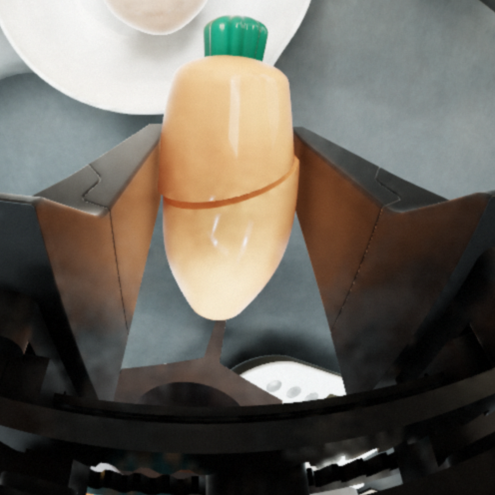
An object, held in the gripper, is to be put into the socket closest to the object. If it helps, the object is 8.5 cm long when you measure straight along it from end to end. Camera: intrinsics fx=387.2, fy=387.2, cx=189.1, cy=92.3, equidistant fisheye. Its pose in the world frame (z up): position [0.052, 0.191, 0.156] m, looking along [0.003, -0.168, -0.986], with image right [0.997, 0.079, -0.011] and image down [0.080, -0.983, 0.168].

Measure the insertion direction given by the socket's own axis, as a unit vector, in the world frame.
[0.00, -1.00, 0.00]
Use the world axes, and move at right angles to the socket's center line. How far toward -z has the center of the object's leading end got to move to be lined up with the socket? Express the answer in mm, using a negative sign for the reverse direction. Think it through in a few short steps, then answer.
Move to the right ≈ -2.1 mm, along [0.99, 0.00, 0.13]
Move further from the camera ≈ -17.2 mm, along [0.13, 0.00, -0.99]
z: -2.1 × 0.13 + -17.2 × -0.99 = 16.8 mm
=> -16.8
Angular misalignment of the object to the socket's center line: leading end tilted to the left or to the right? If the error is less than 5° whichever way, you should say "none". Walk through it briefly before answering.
Leading end at (215, 316)
50 mm back along its center line: (231, 148)
If it were straight, that would be at (237, 157)
The difference has a component of 6.6 px to the left
At about 4.01 px/mm, that's 6.6 / 4.01 = 1.6 mm
Its back end leans asin(1.6 / 50) = 2° that way, so its leading end points to the right
=> none
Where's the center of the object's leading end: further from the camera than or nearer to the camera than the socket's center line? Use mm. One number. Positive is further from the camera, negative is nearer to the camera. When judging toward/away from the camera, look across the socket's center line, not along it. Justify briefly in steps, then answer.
Leading end at (215, 316), socket at (189, 423)
Gap along the axis ≈ 34.4 mm
Pushed straight in, it lands at (203, 385)
Its miss has a component of 39.9 px further from the camera
Scale that way ≈ 2.32 px/mm
Offset = 39.9 / 2.32 = 17.2 mm
=> 17.2
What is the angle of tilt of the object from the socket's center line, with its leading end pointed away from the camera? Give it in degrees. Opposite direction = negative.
-12
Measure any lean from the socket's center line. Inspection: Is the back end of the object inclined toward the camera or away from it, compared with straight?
The back end is inclined 12° away from the camera.
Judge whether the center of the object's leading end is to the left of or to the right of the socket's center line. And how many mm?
Right, 2.1 mm
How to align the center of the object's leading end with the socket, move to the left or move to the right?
Left
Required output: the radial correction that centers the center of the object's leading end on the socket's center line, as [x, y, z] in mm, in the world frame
[-4.4, 0.0, 16.8]
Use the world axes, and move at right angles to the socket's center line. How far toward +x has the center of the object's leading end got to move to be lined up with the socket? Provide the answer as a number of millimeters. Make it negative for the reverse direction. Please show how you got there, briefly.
Move to the right ≈ -2.1 mm, along [0.99, 0.00, 0.13]
Move further from the camera ≈ -17.2 mm, along [0.13, 0.00, -0.99]
x: -2.1 × 0.99 + -17.2 × 0.13 = -4.3 mm
=> -4.3
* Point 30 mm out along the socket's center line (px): (199, 368)
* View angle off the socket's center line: 32°
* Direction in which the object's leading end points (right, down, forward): [-0.07, 1.00, -0.04]
